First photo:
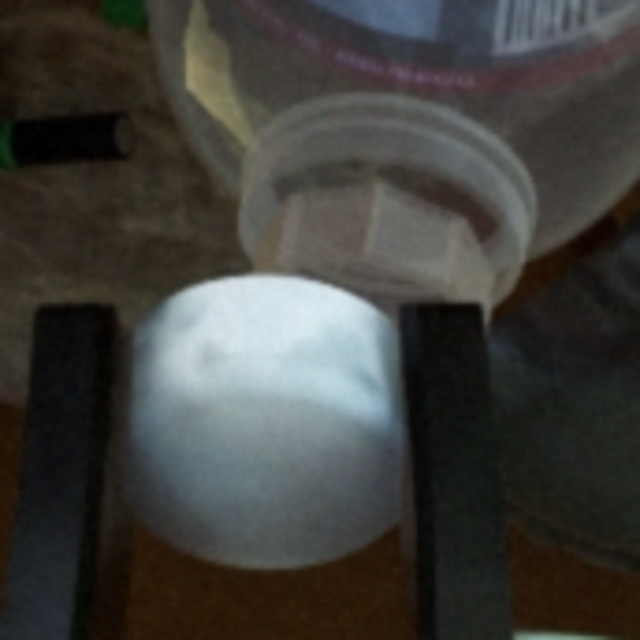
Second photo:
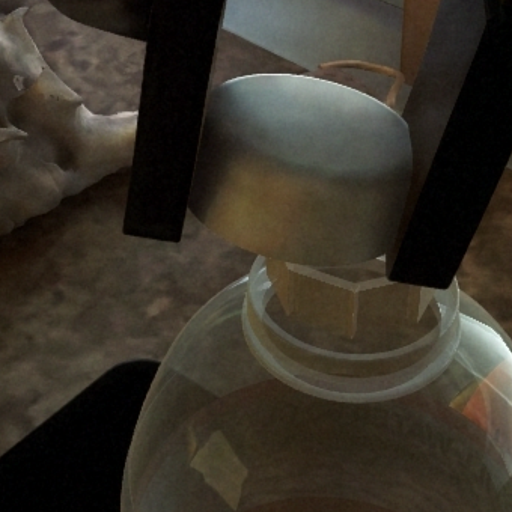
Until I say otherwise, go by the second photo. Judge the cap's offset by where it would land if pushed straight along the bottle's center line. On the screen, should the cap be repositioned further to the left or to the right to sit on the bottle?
It should be repositioned further to the right.
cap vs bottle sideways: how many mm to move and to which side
7.7 mm, right
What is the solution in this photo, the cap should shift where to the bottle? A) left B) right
B
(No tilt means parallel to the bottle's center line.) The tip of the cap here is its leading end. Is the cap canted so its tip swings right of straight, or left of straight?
Left
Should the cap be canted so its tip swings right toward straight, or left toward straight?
Right
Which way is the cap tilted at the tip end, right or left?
Left
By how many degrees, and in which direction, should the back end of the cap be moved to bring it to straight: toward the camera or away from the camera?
8.6°, toward the camera
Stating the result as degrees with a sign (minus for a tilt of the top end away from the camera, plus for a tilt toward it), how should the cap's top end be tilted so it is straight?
+8.6°
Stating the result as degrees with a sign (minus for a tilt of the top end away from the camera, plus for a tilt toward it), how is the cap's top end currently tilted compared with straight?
-8.6°
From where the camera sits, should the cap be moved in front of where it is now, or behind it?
behind
